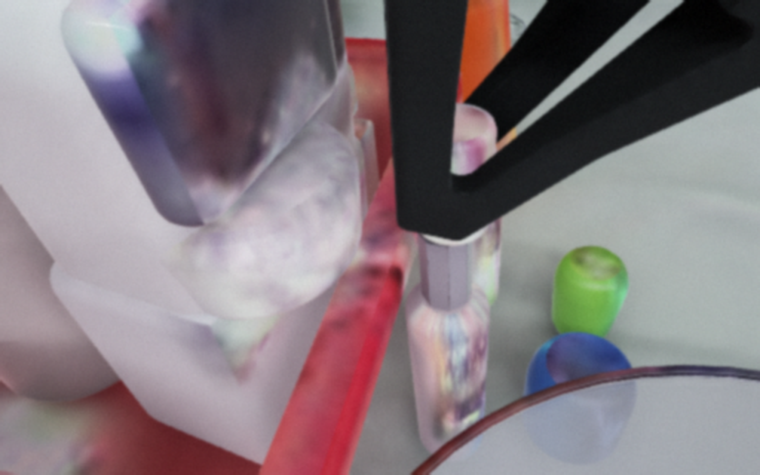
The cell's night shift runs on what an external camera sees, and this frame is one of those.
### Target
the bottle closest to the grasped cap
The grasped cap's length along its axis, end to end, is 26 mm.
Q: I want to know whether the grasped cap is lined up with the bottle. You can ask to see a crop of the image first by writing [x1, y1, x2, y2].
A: [350, 100, 560, 310]
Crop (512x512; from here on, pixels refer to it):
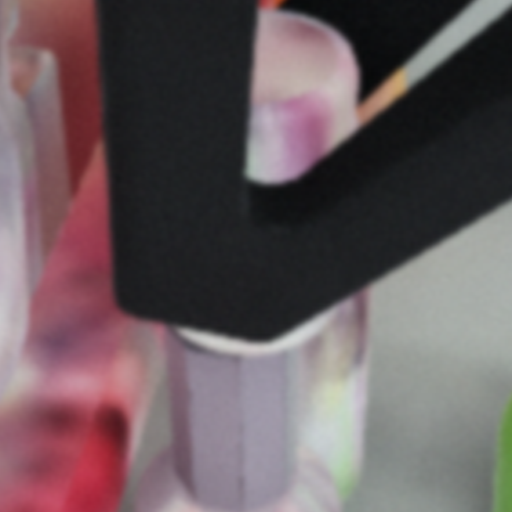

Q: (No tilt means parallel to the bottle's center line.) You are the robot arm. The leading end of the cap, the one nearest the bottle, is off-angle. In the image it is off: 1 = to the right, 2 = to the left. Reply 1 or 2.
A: 2

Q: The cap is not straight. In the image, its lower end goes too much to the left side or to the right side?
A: left

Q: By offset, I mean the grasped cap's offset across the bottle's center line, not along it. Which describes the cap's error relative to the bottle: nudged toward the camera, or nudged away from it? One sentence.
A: It's nudged toward the camera.
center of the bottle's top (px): [230, 312]
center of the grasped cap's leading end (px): [247, 297]
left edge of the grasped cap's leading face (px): [156, 298]
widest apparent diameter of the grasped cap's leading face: 182 px
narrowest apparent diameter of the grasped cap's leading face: 120 px
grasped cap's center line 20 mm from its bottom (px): [250, 118]
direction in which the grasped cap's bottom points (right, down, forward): [0.07, 0.72, 0.69]
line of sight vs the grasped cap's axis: 48 degrees
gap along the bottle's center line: 2.6 mm
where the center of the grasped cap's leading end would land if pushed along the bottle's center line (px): [247, 317]
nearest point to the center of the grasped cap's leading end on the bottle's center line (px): [229, 292]
